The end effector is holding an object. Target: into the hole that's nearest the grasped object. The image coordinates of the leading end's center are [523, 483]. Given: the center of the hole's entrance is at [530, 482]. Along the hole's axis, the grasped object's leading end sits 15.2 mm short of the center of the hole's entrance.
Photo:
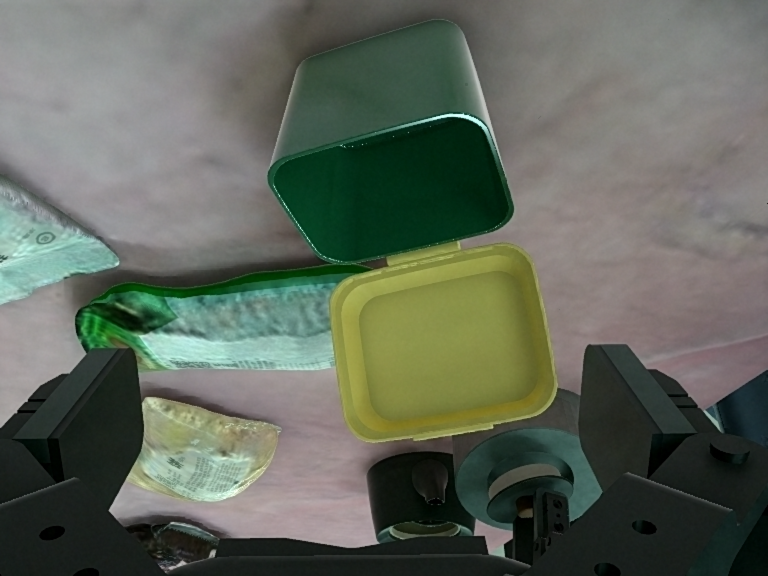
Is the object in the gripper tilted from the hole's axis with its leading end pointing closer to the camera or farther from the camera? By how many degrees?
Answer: closer, 16°
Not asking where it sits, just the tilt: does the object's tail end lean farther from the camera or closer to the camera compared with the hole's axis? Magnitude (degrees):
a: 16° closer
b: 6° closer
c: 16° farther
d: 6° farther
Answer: c
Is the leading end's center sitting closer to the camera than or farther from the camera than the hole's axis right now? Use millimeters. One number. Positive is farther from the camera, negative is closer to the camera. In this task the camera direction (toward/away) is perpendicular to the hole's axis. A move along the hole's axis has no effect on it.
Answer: -17.1
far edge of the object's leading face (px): [525, 499]
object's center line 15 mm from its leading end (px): [531, 503]
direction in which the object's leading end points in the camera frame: [-0.20, -0.71, 0.67]
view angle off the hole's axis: 48°
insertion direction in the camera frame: [0.02, -0.55, 0.84]
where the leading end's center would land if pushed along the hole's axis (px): [521, 466]
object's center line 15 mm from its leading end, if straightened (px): [526, 500]
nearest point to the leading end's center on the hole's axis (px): [533, 499]
